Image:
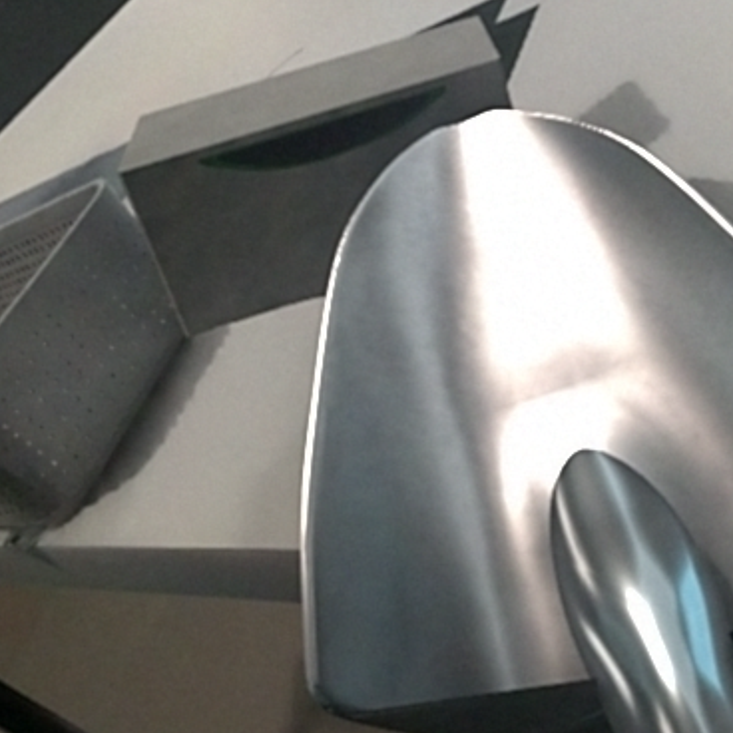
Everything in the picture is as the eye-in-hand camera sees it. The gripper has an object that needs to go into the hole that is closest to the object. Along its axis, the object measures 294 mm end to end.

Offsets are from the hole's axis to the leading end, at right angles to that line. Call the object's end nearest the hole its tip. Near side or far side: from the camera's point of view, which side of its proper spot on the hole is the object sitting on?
Near side
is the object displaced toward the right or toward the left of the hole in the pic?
toward the right
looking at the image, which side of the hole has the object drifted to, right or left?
right
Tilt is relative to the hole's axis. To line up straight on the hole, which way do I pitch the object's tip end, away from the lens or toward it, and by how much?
Away from the lens, 1.5°
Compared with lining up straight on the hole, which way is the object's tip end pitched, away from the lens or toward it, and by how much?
Toward the lens, 1.5°
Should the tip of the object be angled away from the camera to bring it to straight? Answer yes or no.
yes
